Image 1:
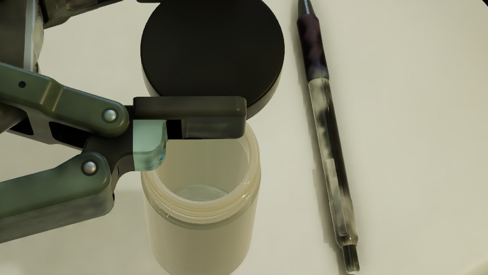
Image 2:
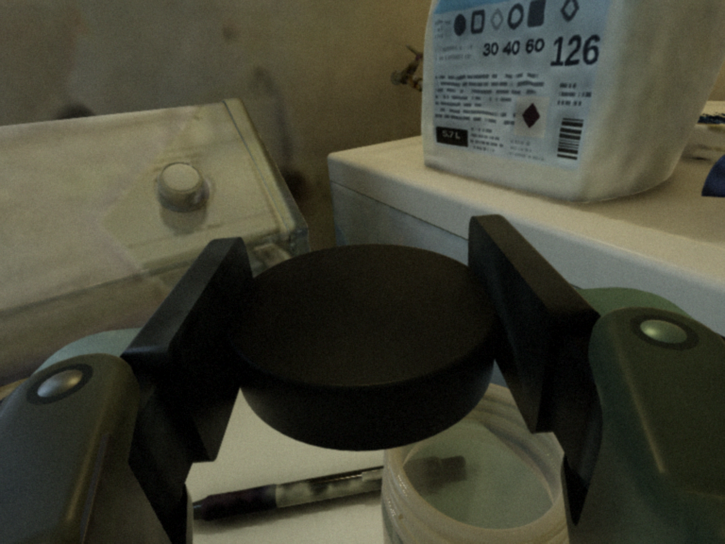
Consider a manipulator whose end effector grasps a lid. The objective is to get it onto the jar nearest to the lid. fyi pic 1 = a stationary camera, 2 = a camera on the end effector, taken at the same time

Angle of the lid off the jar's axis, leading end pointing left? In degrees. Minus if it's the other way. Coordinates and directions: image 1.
+0.3
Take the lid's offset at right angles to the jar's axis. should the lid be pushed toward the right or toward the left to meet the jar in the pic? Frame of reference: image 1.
toward the left
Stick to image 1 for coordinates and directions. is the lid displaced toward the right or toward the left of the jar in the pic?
toward the right
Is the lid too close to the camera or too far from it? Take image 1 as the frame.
Too far
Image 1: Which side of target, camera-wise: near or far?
Far.
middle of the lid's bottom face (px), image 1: (212, 62)
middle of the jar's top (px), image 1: (201, 153)
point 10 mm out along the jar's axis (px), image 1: (201, 143)
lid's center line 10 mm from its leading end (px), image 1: (212, 50)
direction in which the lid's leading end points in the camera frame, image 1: [-0.04, 0.35, 0.93]
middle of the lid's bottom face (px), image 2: (364, 348)
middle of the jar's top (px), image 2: (477, 444)
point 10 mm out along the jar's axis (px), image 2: (480, 413)
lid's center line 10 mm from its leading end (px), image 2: (361, 308)
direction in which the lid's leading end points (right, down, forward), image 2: [0.06, 0.88, 0.47]
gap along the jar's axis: 27.4 mm
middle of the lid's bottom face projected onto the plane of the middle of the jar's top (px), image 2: (372, 437)
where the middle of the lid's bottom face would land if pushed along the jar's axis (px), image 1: (211, 93)
